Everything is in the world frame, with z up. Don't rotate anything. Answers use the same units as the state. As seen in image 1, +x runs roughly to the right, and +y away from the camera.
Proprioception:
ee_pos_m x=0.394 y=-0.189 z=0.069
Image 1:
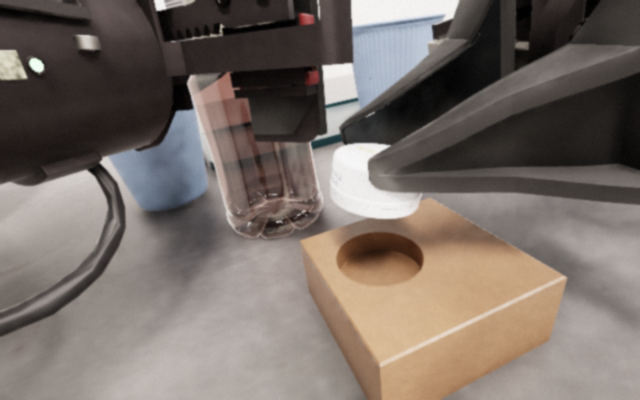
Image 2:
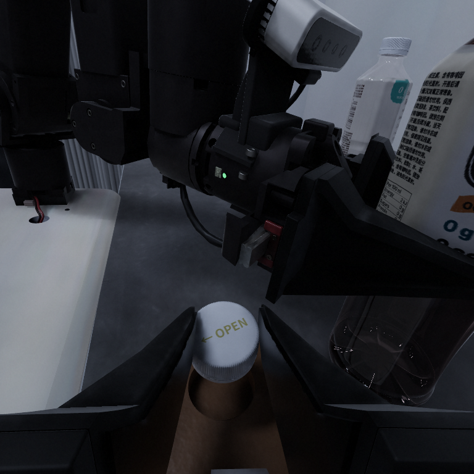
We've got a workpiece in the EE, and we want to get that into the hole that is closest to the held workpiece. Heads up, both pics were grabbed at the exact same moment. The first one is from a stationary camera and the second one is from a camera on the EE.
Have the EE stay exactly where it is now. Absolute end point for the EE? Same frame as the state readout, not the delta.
x=0.394 y=-0.189 z=0.069
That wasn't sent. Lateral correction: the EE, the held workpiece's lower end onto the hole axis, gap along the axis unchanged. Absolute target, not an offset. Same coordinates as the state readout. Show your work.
Now at x=0.394 y=-0.189 z=0.069
Move by x=0.001 y=0.001 z=0.000
x: 0.394 + 0.001 = 0.395
y: -0.189 + 0.001 = -0.188
z: 0.069 + 0.000 = 0.069
Answer: x=0.395 y=-0.188 z=0.069
